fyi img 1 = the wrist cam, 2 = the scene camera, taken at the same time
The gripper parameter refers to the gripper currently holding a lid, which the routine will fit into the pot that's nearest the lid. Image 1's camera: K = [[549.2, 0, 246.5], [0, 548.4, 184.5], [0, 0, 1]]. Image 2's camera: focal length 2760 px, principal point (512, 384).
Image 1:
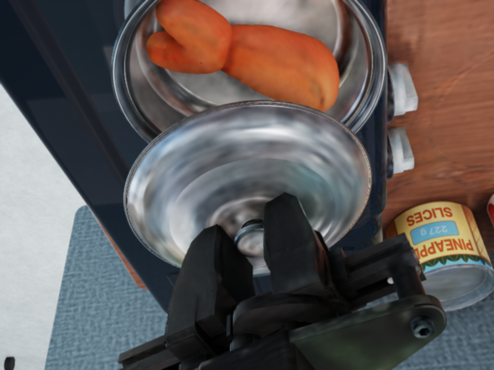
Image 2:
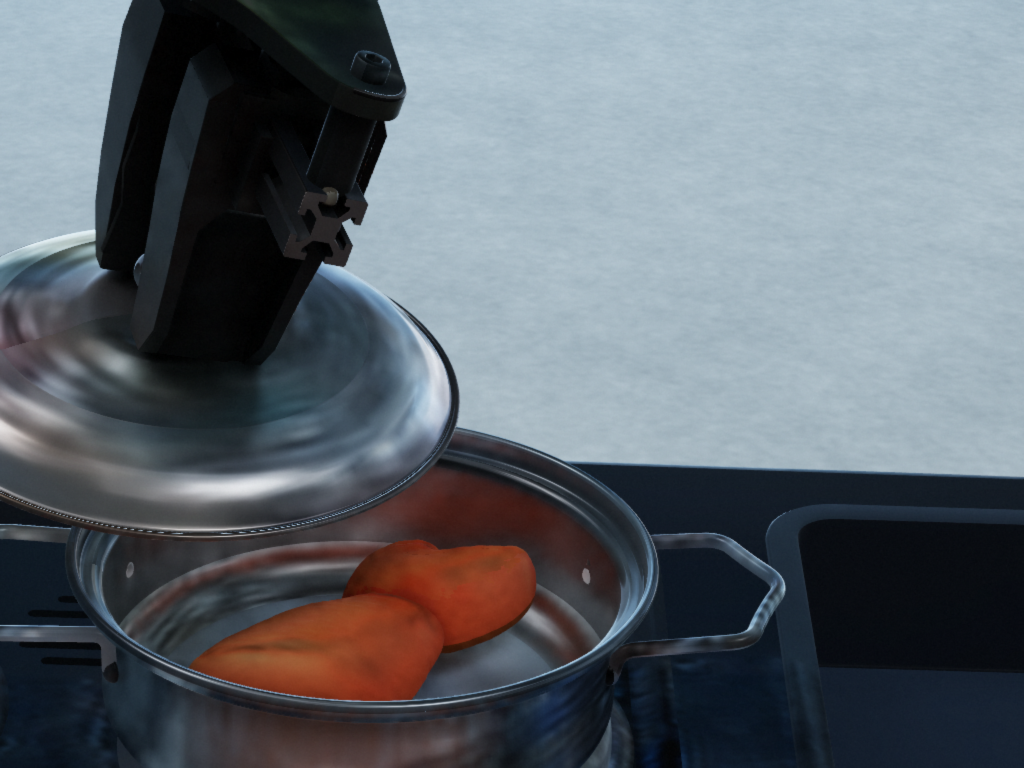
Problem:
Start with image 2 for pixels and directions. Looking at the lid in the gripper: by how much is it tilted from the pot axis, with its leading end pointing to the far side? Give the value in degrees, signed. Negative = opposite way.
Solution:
6
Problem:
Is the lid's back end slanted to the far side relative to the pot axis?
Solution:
no
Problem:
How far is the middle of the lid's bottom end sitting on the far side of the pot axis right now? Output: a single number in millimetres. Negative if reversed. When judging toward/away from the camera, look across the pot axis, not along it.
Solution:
10
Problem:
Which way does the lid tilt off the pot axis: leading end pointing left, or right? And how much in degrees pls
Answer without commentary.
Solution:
left, 4 deg
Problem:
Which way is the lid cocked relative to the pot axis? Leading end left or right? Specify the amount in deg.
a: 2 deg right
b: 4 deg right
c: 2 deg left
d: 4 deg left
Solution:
d
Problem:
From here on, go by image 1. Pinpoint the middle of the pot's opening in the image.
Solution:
(249, 87)
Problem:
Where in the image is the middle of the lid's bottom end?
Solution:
(249, 198)
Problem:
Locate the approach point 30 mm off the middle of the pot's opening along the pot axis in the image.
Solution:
(253, 145)
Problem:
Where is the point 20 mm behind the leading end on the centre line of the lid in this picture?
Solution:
(256, 237)
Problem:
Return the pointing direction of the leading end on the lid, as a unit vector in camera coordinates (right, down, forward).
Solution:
[-0.12, -0.70, 0.70]
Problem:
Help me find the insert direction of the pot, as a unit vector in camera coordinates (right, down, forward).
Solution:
[-0.04, -0.77, 0.64]
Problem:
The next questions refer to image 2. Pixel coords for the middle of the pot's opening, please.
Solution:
(364, 550)
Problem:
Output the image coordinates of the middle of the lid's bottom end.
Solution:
(179, 384)
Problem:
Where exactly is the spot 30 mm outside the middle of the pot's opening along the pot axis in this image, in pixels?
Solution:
(367, 392)
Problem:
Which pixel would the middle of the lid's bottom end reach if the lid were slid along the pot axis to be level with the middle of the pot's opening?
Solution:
(180, 522)
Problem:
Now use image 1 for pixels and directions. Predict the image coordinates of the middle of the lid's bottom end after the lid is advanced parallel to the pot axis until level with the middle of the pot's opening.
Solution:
(246, 148)
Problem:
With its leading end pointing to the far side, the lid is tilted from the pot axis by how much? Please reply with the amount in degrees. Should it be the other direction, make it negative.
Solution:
5
